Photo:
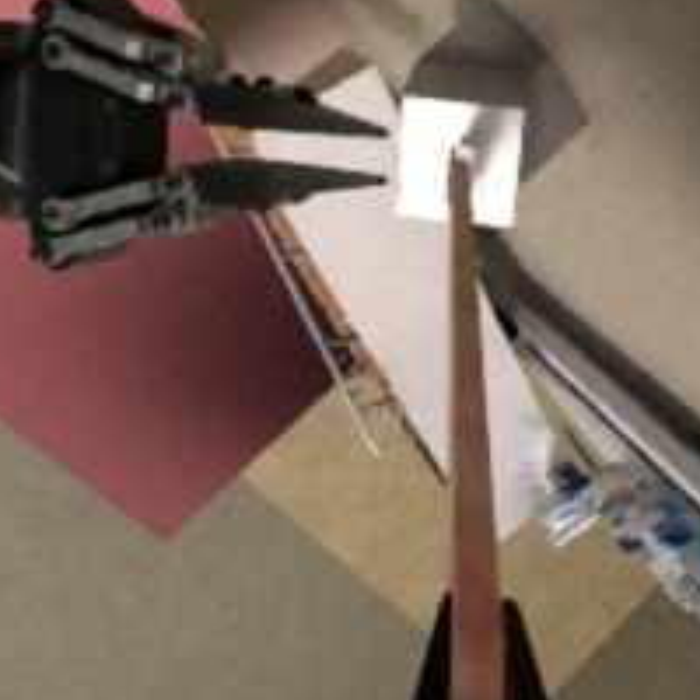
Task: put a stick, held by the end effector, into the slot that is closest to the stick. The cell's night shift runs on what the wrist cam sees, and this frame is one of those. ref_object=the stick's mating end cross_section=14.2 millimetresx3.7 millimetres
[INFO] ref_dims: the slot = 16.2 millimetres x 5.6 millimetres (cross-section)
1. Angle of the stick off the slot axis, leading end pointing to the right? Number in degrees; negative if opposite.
-4
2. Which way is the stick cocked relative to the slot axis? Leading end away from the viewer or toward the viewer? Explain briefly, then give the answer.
Leading end at (458, 183)
50 mm back along its center line: (460, 242)
If it were straight, that would be at (428, 300)
The difference has a component of 58.2 px toward the viewer
At about 4.41 px/mm, that's 58.2 / 4.41 = 13.2 mm
Its rear end leans asin(13.2 / 50) = 15° that way, so its leading end points away from the viewer
Final answer: away
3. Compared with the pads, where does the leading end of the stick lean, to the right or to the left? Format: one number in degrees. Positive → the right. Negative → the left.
0
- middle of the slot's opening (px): (460, 176)
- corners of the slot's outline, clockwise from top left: (450, 145), (474, 147), (469, 207), (446, 205)
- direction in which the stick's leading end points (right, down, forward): [-0.06, -0.17, 0.98]
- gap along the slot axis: 2.7 mm
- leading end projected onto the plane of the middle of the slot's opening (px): (460, 178)
